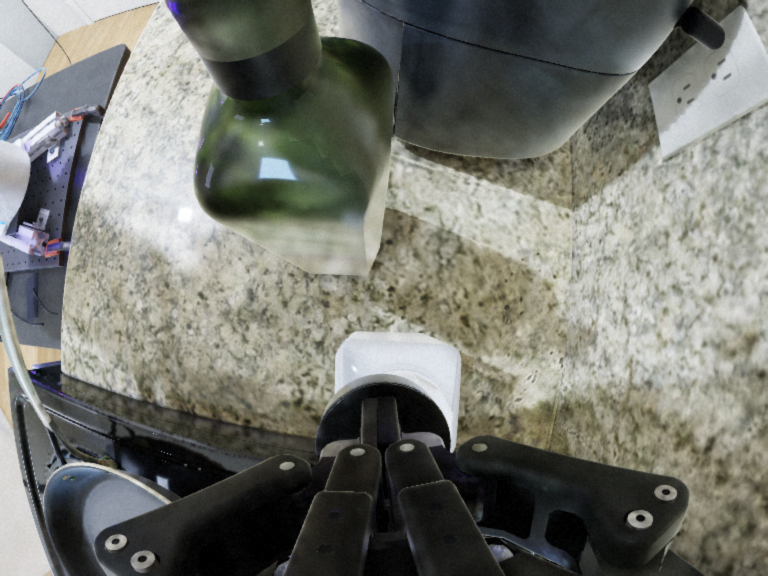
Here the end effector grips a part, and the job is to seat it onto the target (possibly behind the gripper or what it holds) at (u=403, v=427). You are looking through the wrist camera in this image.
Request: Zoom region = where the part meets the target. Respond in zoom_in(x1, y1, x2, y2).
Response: zoom_in(240, 320, 460, 540)
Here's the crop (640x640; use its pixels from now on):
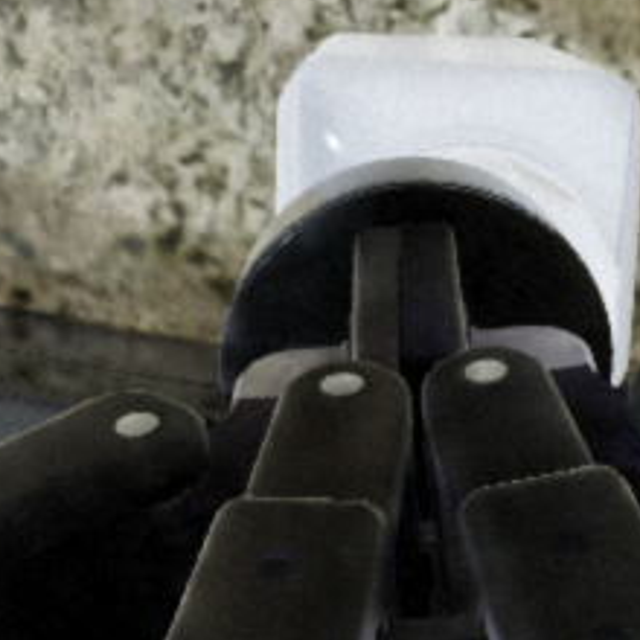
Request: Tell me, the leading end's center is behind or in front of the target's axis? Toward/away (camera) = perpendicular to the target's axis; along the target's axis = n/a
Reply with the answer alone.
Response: in front
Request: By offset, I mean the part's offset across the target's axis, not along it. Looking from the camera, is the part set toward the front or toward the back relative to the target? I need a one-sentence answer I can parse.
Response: It is set toward the front.
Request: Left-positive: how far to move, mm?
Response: -10.7 mm
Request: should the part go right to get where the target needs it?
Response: yes
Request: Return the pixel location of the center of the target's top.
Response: (476, 312)
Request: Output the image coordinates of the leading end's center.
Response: (411, 325)
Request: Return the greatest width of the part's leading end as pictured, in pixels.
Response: 350 px
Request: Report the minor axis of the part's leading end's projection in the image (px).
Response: 321 px
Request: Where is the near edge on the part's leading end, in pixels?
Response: (378, 158)
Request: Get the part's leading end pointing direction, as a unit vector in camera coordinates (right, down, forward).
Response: [-0.06, 0.06, 1.00]
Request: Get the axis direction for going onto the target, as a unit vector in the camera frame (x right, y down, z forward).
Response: [-0.04, 0.06, 1.00]
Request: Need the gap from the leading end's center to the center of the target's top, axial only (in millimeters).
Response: 10.0 mm
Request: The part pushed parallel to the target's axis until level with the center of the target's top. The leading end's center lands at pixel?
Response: (409, 305)
